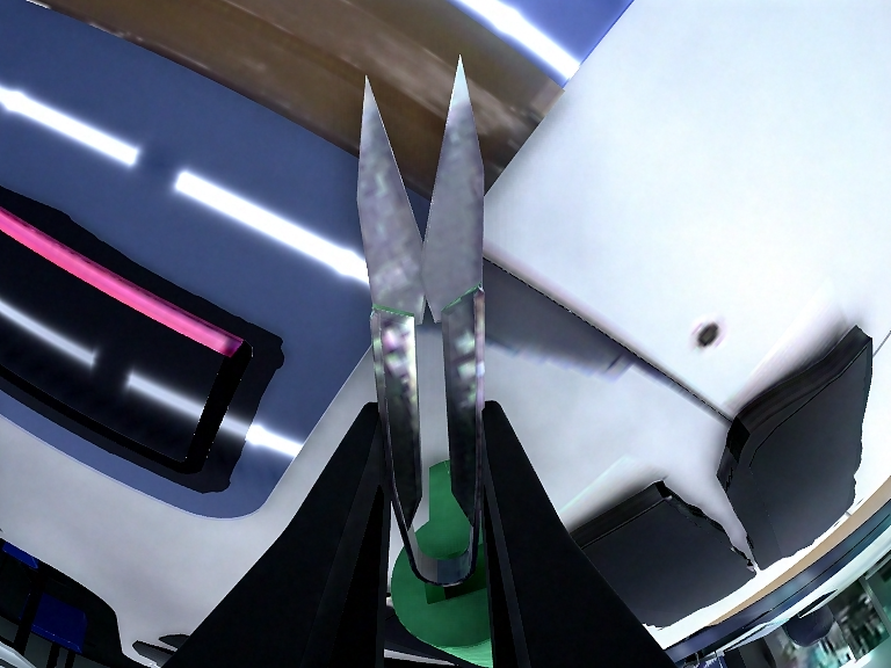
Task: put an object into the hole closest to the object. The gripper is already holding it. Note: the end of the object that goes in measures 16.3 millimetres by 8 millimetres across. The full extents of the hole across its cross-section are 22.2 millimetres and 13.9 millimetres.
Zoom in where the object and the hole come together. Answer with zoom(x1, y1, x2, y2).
zoom(170, 338, 500, 668)
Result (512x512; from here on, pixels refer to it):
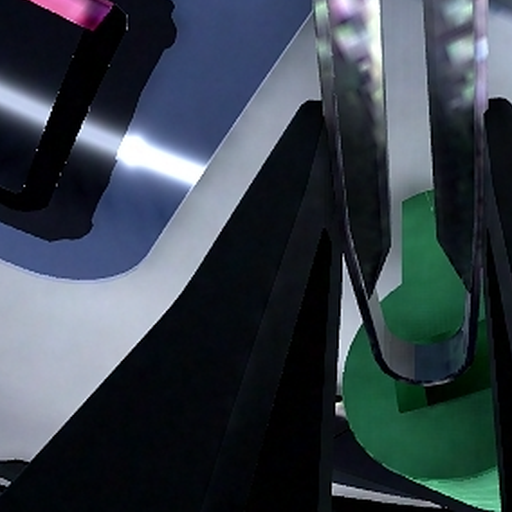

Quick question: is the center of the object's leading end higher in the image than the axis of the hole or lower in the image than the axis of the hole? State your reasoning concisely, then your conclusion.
Leading end at (426, 367), hole at (450, 364)
Gap along the axis ≈ 11.6 mm
Pushed straight in, it lands at (452, 389)
Its miss has a component of 24.9 px toward the bottom of the picture
Scale that way ≈ 4.97 px/mm
Offset = 24.9 / 4.97 = 5.0 mm
So: Lower

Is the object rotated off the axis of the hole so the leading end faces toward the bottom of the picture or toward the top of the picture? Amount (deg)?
Down, 15 degrees

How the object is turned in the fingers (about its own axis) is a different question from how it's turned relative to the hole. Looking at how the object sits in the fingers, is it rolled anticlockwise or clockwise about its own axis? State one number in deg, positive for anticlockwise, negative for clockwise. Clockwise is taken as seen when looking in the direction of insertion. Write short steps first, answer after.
Across its leading end, its midline runs from (400, 368) to (452, 366)
Square in the fingers, that would run from (400, 368) to (452, 367)
So it's rolled about 1° anticlockwise
So: 1

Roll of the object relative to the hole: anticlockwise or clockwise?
Clockwise

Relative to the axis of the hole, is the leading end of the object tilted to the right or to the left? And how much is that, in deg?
Left, 21 degrees

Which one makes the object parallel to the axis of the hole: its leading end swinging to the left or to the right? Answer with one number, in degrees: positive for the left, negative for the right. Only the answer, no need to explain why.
-21
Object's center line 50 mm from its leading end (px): (411, 113)
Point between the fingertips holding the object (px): (408, 128)
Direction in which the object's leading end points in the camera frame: [0.03, 0.93, 0.37]
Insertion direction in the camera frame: [0.39, 0.74, 0.54]
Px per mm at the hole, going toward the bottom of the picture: 4.9
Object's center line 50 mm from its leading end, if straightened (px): (248, 206)
